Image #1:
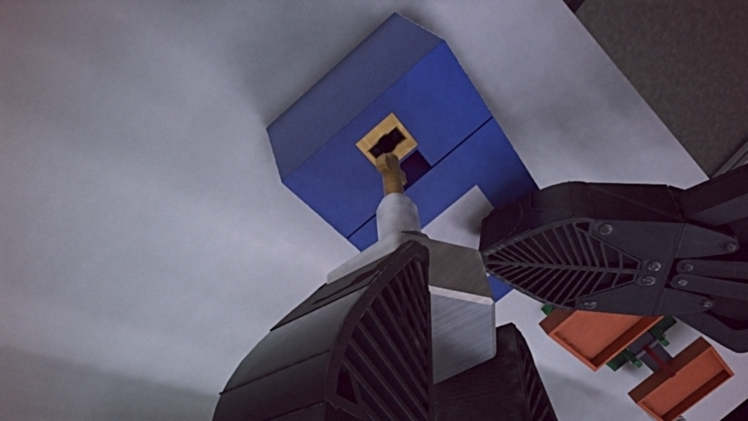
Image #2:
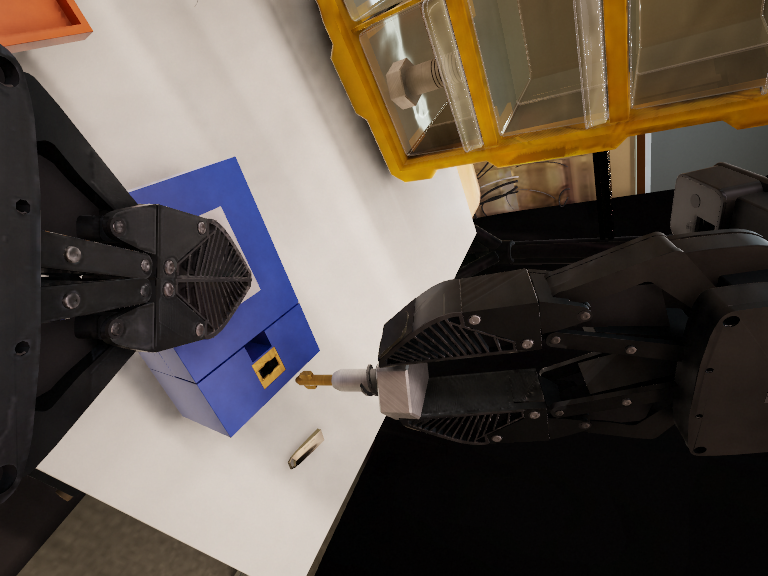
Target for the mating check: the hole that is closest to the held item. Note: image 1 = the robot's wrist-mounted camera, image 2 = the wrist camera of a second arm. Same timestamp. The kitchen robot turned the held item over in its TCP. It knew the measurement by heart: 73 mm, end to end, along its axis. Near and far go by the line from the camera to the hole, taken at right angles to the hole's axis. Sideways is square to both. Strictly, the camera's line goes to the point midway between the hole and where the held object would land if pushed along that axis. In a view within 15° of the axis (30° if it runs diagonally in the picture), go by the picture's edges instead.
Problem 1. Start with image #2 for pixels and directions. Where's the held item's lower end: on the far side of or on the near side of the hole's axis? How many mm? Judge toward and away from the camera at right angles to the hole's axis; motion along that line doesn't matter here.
Far side, 6.3 mm
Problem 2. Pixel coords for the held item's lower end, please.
[296, 379]
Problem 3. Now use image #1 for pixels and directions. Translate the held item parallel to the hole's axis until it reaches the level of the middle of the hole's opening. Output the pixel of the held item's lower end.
[373, 135]
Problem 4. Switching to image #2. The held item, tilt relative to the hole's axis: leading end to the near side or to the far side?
Near side
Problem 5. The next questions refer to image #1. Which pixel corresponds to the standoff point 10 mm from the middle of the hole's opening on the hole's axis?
[396, 155]
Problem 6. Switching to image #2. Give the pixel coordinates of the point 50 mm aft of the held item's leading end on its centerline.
[377, 380]
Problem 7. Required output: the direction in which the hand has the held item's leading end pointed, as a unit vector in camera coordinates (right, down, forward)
[-0.93, 0.08, 0.36]
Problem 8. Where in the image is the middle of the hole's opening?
[269, 367]
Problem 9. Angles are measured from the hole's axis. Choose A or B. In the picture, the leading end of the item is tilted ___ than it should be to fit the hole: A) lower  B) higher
A
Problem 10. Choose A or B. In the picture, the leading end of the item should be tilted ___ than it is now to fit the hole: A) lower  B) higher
B
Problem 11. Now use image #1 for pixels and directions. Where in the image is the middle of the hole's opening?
[387, 144]
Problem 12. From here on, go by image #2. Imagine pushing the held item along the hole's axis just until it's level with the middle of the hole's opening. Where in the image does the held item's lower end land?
[276, 374]
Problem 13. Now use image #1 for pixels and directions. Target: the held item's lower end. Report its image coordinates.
[389, 156]
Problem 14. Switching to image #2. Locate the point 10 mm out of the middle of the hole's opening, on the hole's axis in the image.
[280, 370]
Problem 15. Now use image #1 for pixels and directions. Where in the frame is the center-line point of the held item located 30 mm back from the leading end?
[397, 215]
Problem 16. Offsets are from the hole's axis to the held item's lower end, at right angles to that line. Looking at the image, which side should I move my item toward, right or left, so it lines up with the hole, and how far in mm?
Right, 5.4 mm
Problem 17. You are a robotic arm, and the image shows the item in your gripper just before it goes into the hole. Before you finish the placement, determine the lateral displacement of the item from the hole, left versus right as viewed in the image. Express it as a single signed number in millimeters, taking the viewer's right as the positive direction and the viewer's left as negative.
-5.4 mm
